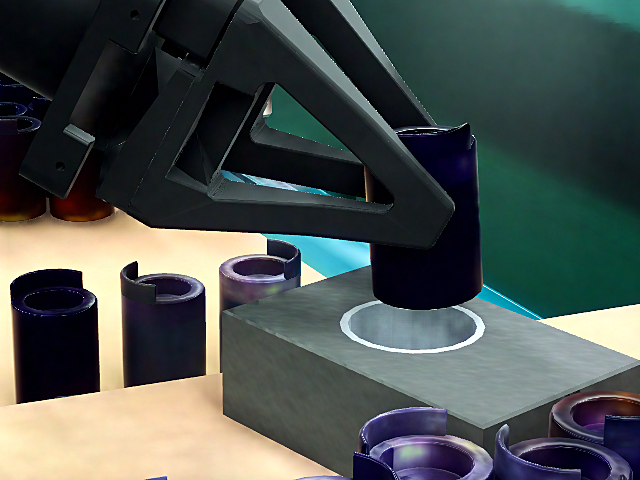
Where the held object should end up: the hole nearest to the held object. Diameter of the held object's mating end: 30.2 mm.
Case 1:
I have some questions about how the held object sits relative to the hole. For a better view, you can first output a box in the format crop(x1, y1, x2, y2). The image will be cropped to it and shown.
crop(230, 40, 570, 380)
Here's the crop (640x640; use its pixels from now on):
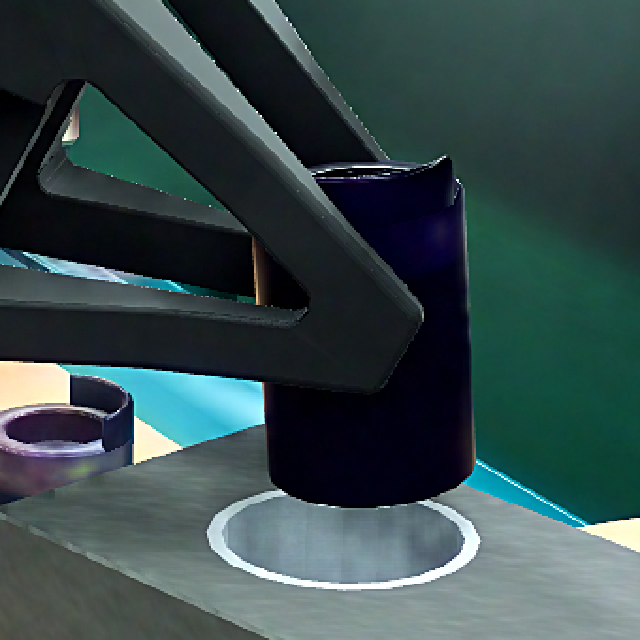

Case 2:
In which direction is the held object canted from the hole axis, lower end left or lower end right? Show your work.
Lower end at [372, 470]
30 mm back along its center line: [361, 277]
If it were straight, that would be at [378, 276]
The difference has a component of 17.5 px left
At about 6.97 px/mm, that's 17.5 / 6.97 = 2.5 mm
Its top leans asin(2.5 / 30) = 5° that way, so its lower end points right
So: Right

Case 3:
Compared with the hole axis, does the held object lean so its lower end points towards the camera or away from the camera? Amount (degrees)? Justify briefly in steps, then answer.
If it were straight, the held object would be seen about 69° from end-on
It's seen about 68° from end-on
Its top leans 69 - 68 = 1° towards the camera, so its lower end points away from the camera
So: Away, 1°

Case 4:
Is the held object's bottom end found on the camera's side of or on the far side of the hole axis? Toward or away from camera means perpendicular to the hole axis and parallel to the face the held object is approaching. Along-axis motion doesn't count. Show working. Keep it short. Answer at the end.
Lower end at [372, 470], hole at [343, 535]
Gap along the axis ≈ 9.9 mm
Pushed straight in, it lands at [370, 533]
Its miss has a component of 3.3 px away from the camera
Scale that way ≈ 2.57 px/mm
Offset = 3.3 / 2.57 = 1.3 mm
So: Far side

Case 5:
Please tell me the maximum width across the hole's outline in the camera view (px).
240 px

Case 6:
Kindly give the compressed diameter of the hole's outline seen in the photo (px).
91 px

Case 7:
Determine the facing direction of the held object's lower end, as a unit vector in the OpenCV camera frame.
[0.07, 0.94, 0.35]

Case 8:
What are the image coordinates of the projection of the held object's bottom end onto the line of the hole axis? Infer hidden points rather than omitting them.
[345, 472]
